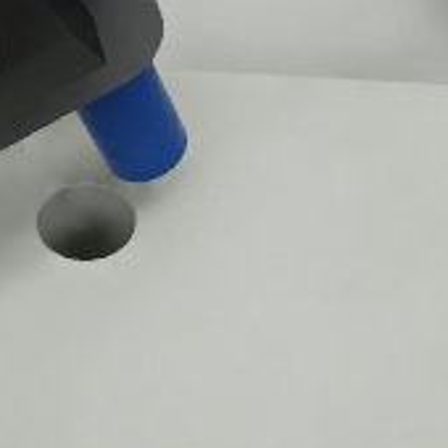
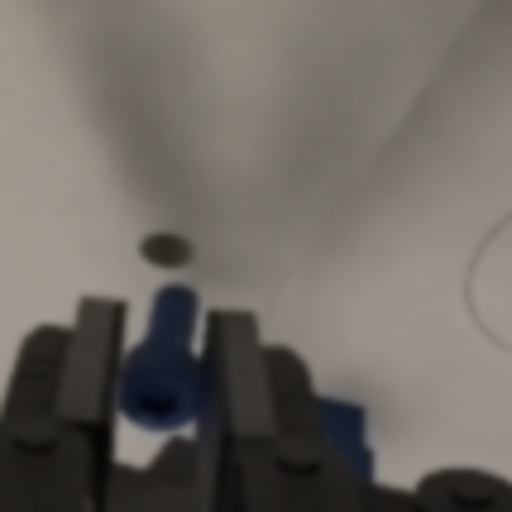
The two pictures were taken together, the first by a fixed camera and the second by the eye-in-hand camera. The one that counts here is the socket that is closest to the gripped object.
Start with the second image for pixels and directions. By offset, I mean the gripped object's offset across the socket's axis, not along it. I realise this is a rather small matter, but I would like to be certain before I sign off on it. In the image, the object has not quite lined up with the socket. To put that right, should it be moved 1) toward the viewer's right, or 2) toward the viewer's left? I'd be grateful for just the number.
2
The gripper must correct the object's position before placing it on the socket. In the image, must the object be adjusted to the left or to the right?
To the left
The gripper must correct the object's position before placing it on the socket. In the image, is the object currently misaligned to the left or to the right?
To the right
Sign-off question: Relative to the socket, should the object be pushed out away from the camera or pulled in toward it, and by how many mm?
In toward the camera, 6 mm
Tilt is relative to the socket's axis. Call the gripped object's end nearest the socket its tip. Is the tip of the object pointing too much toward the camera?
No
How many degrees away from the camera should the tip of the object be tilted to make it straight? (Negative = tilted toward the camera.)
-20°
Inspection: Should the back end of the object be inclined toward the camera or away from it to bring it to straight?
The back end should be inclined 20° away from the camera.
